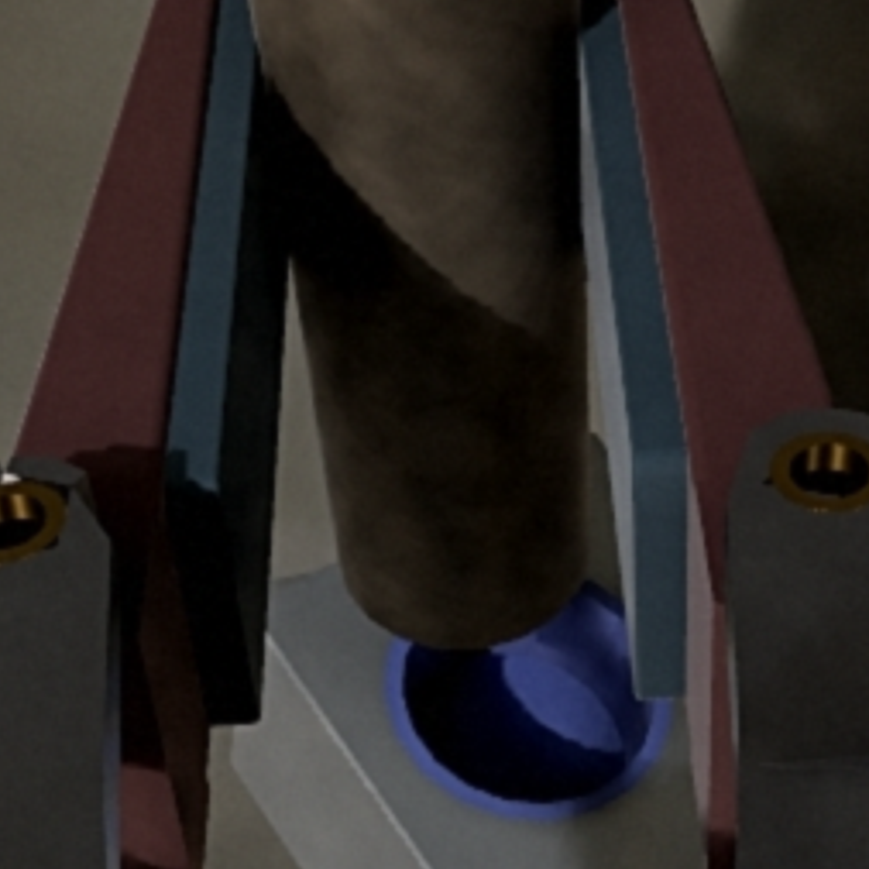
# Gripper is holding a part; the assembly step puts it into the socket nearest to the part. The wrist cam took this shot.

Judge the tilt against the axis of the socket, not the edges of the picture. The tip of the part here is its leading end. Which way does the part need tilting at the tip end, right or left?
Left

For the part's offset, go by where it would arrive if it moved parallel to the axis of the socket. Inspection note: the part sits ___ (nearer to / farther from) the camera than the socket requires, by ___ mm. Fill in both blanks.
Farther from, 2 mm

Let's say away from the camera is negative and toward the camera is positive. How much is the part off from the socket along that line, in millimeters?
-2 mm

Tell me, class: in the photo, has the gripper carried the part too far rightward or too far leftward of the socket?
It has carried it too far leftward.

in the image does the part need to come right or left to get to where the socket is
right

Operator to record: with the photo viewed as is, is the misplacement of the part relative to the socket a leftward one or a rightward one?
Leftward
